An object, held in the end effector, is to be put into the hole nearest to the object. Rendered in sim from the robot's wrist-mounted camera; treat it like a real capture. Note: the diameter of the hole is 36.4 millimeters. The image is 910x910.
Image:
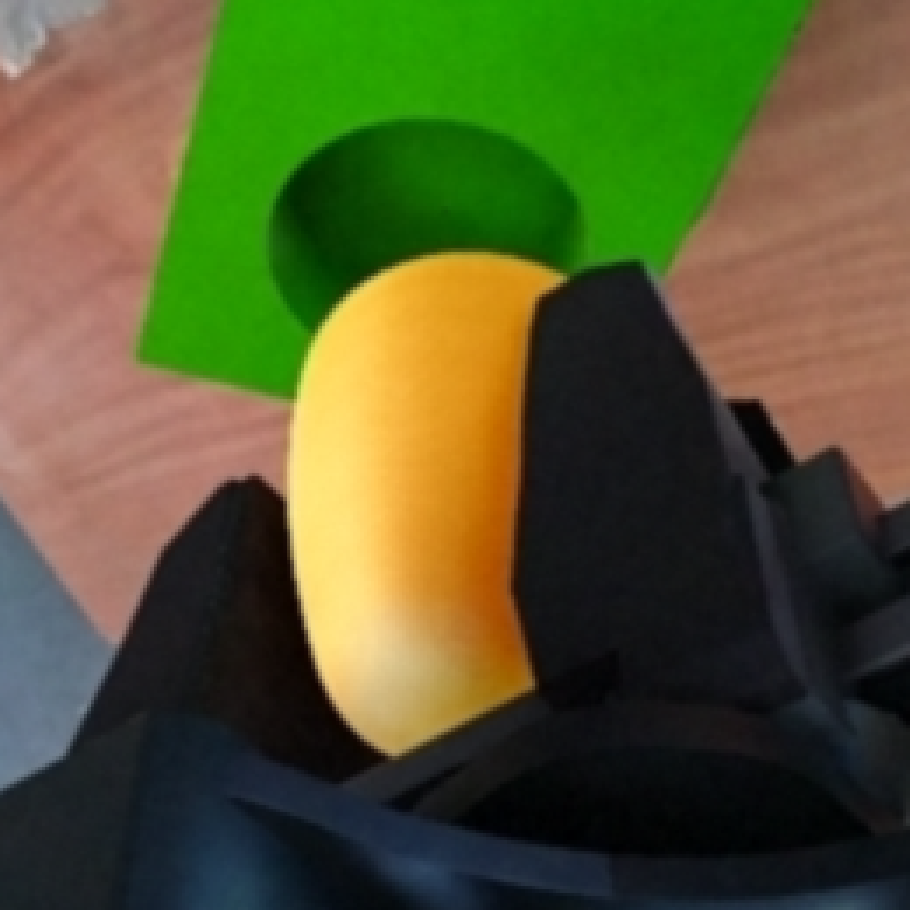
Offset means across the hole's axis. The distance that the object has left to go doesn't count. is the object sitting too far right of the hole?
yes
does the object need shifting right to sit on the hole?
no
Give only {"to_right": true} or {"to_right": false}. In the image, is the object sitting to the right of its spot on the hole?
{"to_right": true}
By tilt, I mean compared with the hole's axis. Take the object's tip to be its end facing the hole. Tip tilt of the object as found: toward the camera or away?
As found, the tip is tilted 12.4° away from the camera.
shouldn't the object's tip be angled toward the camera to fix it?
yes
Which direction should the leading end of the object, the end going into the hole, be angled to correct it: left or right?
left
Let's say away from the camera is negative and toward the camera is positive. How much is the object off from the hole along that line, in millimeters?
+2.6 mm
